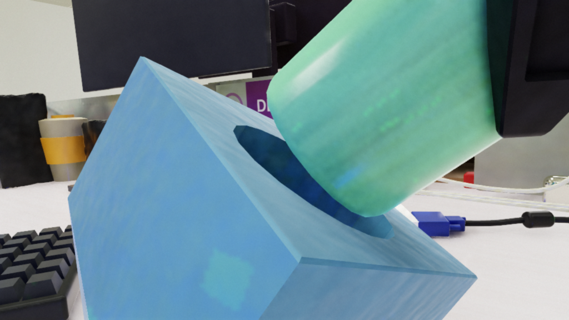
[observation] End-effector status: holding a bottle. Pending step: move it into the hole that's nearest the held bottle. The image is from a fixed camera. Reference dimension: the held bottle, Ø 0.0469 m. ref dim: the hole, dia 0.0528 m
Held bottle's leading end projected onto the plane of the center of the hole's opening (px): [307, 172]

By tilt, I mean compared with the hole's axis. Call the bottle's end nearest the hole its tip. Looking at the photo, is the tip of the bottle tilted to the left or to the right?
To the left.

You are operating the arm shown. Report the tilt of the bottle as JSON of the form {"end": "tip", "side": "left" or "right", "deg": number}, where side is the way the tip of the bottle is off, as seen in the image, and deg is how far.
{"end": "tip", "side": "left", "deg": 17}
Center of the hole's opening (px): [314, 176]
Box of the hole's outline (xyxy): [234, 125, 393, 239]

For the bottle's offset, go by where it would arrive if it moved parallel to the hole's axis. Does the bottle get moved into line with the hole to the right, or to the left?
right
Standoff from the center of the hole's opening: 8.7 mm

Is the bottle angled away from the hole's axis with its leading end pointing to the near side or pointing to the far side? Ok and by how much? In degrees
Far side, 10°
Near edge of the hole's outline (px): [301, 198]
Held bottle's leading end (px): [324, 147]
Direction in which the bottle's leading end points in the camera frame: [-0.71, 0.59, 0.38]
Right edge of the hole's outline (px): [394, 230]
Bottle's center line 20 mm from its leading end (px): [383, 100]
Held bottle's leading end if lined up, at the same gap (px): [331, 151]
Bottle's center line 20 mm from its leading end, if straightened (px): [366, 85]
